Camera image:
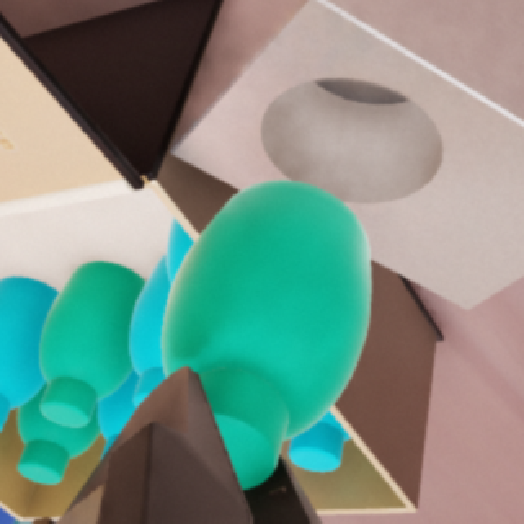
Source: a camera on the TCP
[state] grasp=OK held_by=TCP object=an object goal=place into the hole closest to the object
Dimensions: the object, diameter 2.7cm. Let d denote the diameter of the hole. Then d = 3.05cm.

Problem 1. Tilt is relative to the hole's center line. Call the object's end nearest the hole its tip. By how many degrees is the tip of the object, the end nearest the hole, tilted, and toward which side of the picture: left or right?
3° to the right
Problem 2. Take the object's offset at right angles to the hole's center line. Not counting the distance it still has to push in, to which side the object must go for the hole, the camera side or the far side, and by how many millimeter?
To the far side, 2.7 mm.
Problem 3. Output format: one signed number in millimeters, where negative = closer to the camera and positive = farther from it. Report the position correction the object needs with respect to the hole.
2.7
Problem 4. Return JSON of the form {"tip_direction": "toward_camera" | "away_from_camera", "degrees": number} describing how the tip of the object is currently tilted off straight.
{"tip_direction": "away_from_camera", "degrees": 15}
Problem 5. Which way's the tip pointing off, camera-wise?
Away from the camera.
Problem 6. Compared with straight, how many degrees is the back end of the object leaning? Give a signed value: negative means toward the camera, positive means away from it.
-15°
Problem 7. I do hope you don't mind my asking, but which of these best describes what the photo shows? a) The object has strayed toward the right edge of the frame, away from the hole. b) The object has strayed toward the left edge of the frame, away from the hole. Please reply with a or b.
b
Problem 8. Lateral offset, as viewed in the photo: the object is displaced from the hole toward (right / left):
Left
